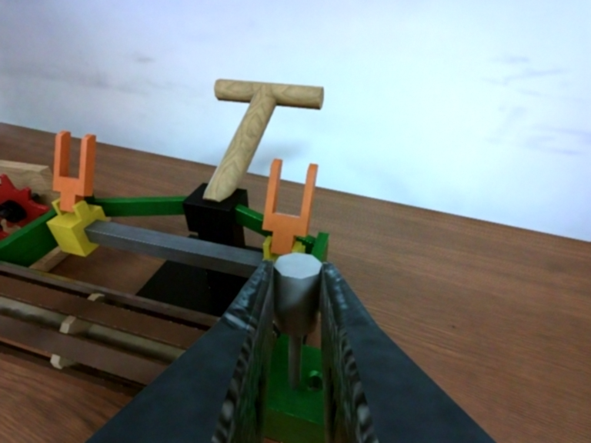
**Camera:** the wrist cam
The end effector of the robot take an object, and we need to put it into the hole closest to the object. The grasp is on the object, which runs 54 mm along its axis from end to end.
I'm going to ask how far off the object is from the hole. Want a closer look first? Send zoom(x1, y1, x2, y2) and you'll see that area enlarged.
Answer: zoom(240, 310, 370, 440)
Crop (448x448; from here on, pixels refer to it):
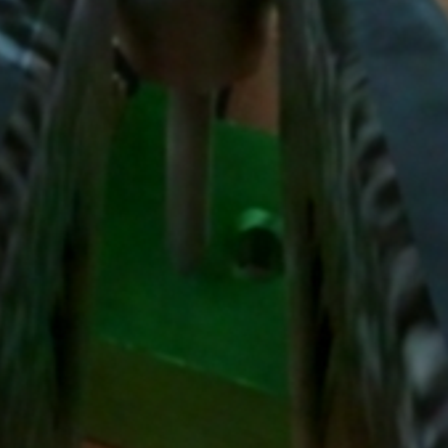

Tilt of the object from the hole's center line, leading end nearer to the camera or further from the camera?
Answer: Nearer

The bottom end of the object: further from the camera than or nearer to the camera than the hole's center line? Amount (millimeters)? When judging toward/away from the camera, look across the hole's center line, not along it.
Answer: 4 mm nearer

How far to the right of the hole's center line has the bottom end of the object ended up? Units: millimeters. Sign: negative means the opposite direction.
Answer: -8
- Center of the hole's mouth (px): [258, 246]
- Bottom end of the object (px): [186, 272]
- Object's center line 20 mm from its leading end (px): [190, 133]
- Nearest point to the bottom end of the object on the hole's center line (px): [258, 239]
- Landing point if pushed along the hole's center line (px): [186, 278]
